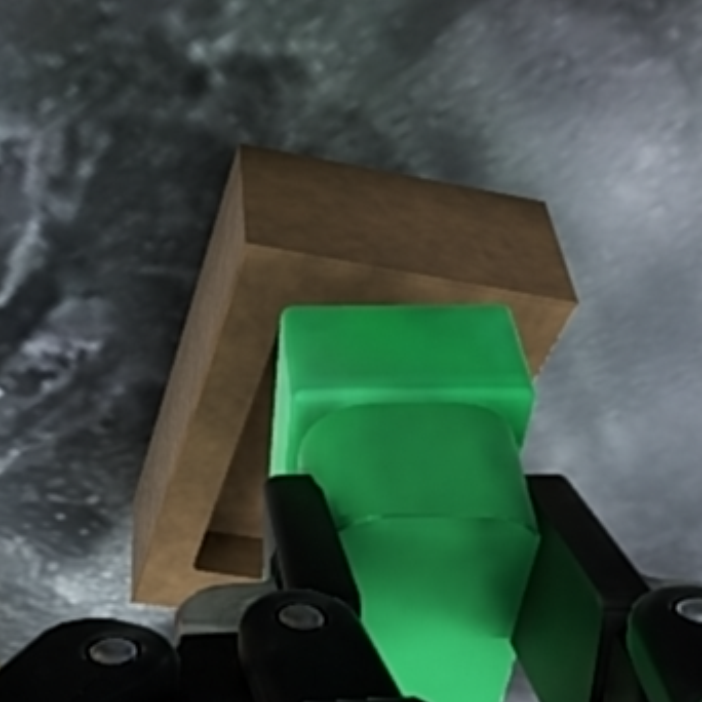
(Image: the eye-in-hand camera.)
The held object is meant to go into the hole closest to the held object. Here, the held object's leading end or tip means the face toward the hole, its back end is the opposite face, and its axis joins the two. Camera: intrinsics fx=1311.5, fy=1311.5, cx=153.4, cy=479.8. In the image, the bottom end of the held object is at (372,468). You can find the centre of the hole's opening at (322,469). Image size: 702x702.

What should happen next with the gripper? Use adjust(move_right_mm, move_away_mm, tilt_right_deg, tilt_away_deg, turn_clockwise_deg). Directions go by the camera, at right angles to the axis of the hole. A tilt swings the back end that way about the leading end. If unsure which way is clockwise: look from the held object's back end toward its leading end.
adjust(-8.2, 19.8, -1, 1, 13)
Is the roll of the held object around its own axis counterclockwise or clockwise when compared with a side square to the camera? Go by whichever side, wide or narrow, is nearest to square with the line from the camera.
clockwise
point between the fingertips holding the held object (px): (408,538)
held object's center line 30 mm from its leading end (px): (397,620)
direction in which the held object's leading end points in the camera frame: [0.00, -0.71, 0.71]
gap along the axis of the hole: 20 mm
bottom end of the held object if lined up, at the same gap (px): (331,555)
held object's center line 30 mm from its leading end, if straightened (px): (394,624)
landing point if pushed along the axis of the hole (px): (359,381)
